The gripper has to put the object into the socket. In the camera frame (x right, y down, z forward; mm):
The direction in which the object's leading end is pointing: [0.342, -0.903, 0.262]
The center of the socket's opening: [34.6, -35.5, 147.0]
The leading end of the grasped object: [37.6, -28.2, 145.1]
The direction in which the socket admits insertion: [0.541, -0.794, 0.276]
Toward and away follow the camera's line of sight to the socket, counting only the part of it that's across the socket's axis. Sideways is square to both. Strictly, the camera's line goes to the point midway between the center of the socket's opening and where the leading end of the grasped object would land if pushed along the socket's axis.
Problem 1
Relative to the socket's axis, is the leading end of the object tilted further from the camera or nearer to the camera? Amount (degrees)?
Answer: nearer, 2°
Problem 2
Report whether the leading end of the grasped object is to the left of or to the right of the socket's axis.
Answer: right
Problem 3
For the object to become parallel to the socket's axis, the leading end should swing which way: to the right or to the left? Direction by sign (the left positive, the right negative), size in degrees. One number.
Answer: -13
